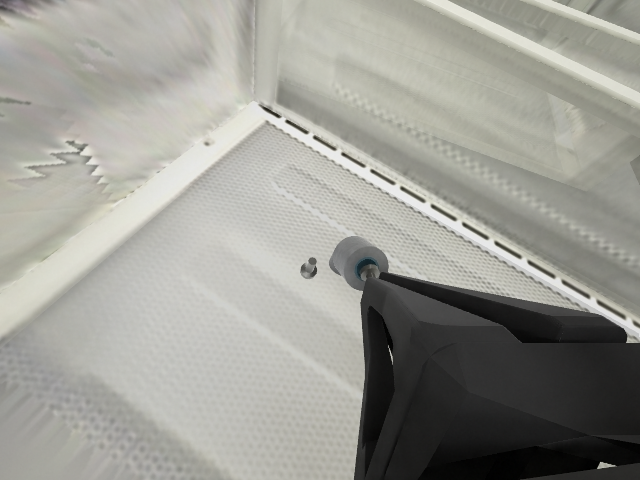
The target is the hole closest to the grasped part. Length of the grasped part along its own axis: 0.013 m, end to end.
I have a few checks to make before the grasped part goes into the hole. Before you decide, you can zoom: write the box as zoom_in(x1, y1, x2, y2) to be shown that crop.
zoom_in(330, 220, 430, 320)
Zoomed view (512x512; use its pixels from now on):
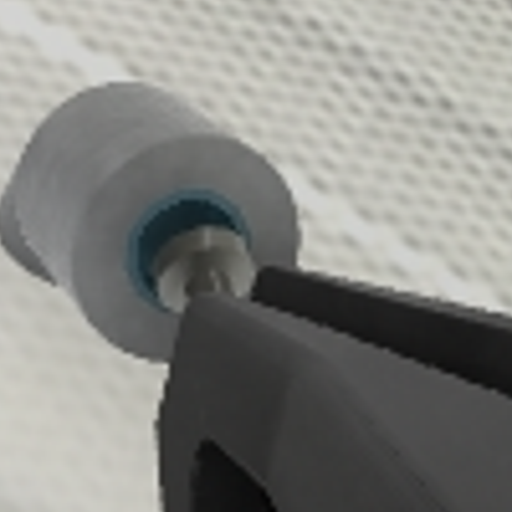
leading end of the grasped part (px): (199, 261)
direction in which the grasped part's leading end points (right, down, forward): [-0.13, -0.65, 0.75]
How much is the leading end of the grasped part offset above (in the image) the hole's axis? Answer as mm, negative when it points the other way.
-0.2
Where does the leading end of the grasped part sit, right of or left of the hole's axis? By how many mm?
right, 0.2 mm
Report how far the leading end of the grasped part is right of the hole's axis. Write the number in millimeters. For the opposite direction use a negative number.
0.2
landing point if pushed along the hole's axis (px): (190, 253)
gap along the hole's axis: 2.3 mm
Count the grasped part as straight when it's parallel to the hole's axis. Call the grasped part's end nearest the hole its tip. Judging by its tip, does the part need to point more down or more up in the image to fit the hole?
down
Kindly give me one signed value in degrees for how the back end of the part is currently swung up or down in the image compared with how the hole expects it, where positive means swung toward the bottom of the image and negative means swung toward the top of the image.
+26°
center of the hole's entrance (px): (188, 252)
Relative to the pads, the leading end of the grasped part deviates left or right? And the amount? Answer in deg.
Hard to tell from this view: somewhere between 25 deg left and 11 deg right. I'd look again from closer, or from another side.
